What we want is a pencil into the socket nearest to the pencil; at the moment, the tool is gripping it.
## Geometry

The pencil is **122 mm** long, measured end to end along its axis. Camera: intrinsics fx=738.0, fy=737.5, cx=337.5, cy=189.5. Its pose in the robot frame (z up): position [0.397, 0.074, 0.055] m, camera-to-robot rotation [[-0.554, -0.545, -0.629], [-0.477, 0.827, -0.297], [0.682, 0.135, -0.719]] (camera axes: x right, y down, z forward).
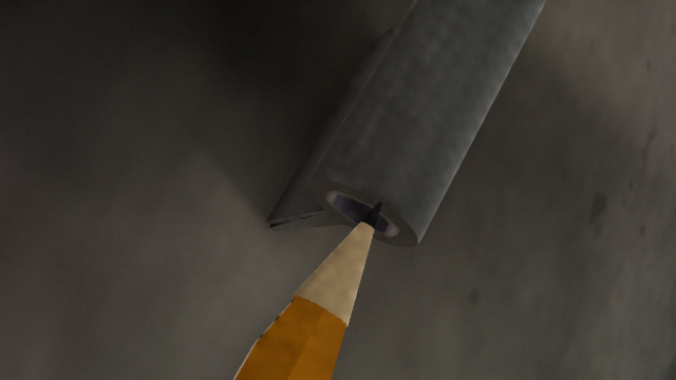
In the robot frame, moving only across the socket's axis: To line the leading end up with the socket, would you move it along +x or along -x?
-x

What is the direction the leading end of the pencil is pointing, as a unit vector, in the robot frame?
[0.00, -1.00, 0.01]

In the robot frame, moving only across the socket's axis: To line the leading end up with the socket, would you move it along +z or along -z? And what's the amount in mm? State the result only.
7.4 mm -z

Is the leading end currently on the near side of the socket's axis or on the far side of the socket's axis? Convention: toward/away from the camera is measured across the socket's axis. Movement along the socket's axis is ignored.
near side

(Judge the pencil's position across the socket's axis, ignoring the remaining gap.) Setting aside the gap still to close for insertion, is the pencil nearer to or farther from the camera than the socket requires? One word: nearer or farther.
nearer

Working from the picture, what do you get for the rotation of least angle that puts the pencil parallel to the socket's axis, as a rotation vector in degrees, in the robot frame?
[0, 0, 0]

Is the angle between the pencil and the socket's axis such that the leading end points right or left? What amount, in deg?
0°

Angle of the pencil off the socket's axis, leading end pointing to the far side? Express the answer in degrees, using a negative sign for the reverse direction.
0

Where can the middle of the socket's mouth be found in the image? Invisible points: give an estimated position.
(361, 214)

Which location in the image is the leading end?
(380, 202)

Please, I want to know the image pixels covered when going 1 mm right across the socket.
9.9

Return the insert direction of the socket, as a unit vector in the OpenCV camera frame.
[0.48, -0.83, 0.30]

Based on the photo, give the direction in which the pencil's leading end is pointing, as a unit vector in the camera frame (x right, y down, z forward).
[0.48, -0.83, 0.29]

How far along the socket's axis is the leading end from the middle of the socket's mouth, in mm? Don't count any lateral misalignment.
1.0 mm

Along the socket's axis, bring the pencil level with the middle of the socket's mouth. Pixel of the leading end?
(385, 193)
